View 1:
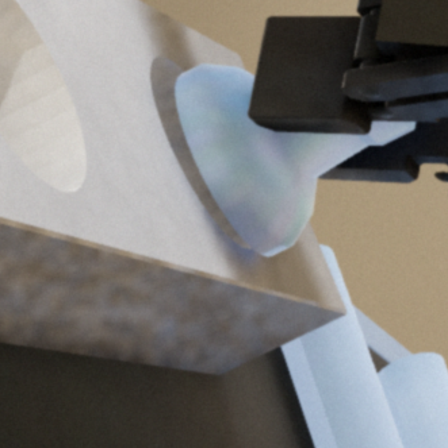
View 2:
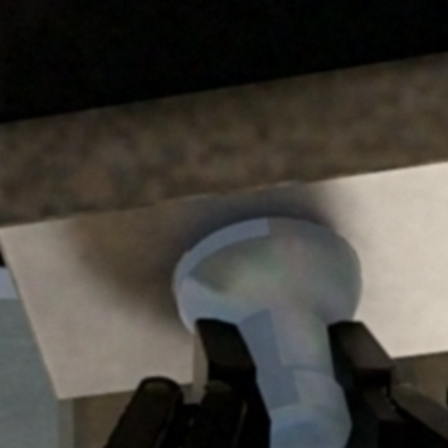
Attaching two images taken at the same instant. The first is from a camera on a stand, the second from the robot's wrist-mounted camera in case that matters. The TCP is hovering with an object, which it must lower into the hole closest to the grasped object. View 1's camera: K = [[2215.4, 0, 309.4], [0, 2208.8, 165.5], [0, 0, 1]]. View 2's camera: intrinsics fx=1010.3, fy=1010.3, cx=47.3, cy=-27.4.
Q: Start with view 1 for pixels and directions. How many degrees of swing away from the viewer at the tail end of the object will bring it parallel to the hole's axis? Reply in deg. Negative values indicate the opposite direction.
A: 0.3

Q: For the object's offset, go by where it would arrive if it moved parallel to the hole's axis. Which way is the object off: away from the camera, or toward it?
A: toward

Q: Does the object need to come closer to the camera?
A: No.
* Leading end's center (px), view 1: (227, 164)
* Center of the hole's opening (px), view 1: (206, 152)
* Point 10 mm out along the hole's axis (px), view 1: (256, 126)
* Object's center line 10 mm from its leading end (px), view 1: (277, 139)
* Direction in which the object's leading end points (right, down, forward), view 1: [-0.87, 0.43, 0.23]
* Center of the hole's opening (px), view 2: (265, 282)
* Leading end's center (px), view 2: (266, 280)
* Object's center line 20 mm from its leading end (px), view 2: (285, 371)
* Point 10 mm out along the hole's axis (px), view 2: (274, 324)
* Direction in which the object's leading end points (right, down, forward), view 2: [0.01, -0.55, 0.83]
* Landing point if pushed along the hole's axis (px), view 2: (264, 269)
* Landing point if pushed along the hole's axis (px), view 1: (214, 171)
